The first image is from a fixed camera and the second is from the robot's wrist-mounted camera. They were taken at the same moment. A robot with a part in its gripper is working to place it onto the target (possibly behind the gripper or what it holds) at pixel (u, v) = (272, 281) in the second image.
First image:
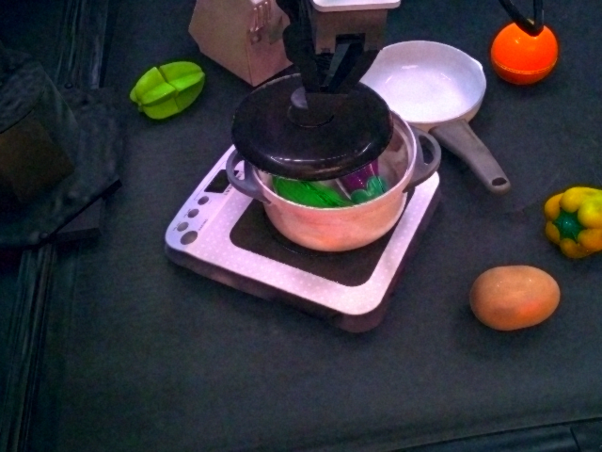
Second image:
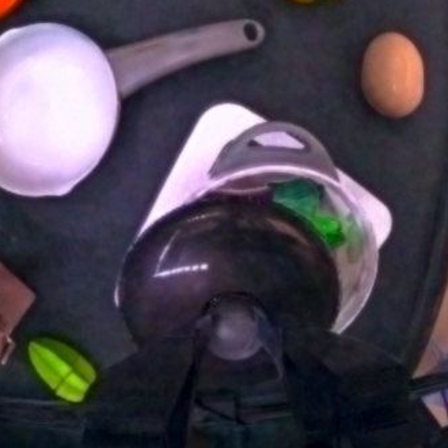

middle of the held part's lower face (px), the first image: (311, 125)
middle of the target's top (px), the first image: (331, 147)
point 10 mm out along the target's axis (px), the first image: (331, 136)
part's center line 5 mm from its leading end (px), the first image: (311, 120)
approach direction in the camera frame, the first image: [0.08, 0.64, 0.76]
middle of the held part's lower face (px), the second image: (230, 305)
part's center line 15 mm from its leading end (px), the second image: (232, 323)
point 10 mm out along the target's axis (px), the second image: (276, 292)
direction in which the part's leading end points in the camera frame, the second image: [0.01, -0.48, 0.88]
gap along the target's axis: 2.7 mm
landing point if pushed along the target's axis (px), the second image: (230, 302)
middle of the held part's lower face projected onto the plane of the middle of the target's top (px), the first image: (312, 128)
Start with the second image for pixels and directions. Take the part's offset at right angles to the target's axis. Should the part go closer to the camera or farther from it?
Closer
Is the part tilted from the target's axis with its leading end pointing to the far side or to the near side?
far side
